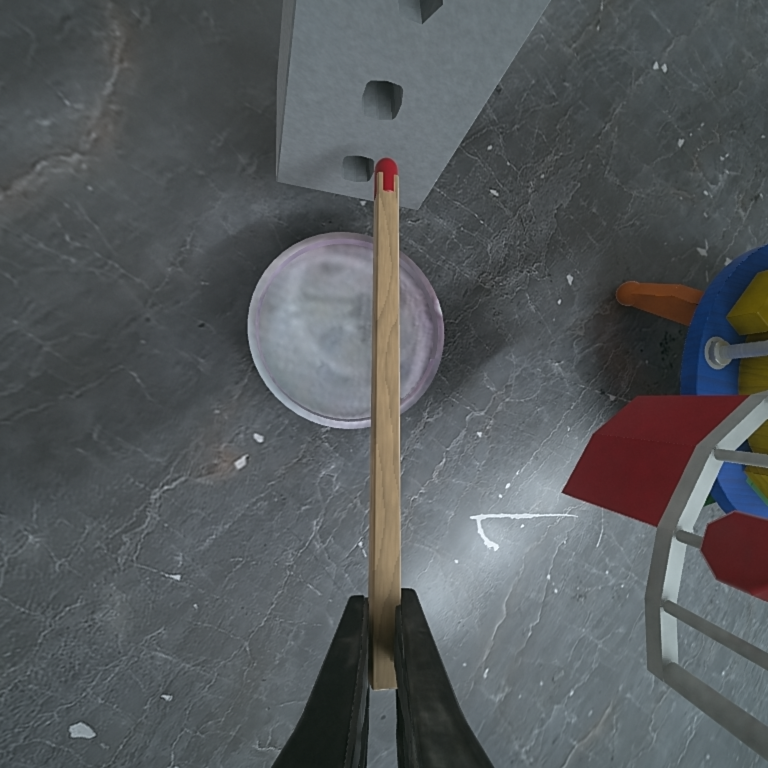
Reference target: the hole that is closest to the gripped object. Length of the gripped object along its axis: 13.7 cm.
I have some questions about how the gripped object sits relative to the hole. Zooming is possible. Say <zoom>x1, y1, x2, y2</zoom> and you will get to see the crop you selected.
<zoom>230, 30, 490, 290</zoom>
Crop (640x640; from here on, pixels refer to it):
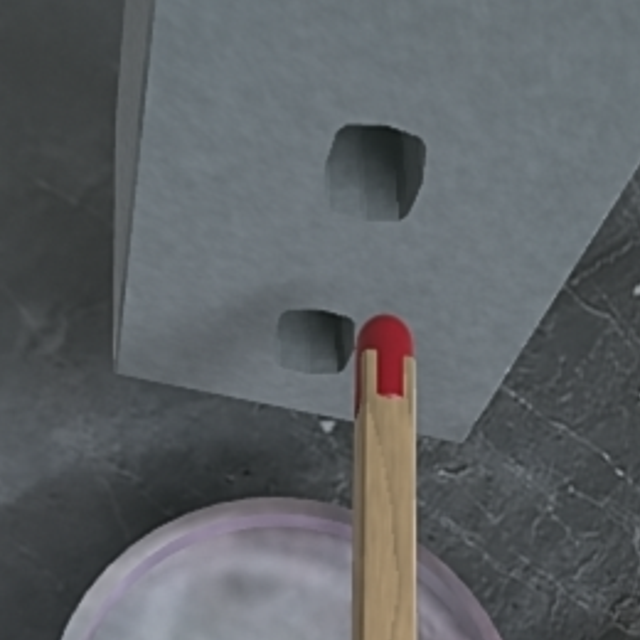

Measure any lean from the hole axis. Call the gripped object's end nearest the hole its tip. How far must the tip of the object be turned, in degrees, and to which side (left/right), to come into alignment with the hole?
4 degrees, left

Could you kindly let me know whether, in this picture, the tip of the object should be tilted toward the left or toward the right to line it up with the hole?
The tip should be tilted toward the left.

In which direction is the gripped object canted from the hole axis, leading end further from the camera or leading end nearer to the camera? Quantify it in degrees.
further, 2°

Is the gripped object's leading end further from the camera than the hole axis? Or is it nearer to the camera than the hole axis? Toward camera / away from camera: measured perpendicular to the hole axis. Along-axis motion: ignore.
further

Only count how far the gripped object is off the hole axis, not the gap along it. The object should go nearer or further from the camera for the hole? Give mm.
Nearer, 4.3 mm.
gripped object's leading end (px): (384, 323)
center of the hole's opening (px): (374, 175)
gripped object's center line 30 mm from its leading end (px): (383, 533)
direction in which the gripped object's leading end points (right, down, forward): [0.01, -0.97, 0.26]
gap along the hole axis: 18.1 mm
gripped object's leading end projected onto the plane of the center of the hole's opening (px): (376, 206)
